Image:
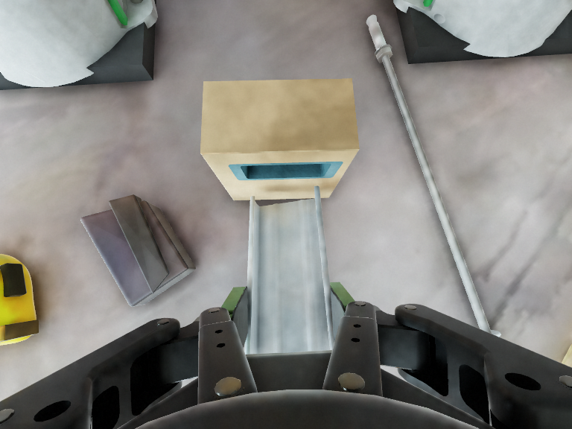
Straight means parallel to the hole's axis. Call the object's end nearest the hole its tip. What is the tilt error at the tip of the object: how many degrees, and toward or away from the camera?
14.4° away from the camera
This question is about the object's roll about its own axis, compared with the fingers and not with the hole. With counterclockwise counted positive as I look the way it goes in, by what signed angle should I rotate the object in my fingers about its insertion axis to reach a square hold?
-12.9°
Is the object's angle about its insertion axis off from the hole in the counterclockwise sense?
Yes.
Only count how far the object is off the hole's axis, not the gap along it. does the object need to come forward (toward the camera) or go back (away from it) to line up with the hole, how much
forward, 24 mm
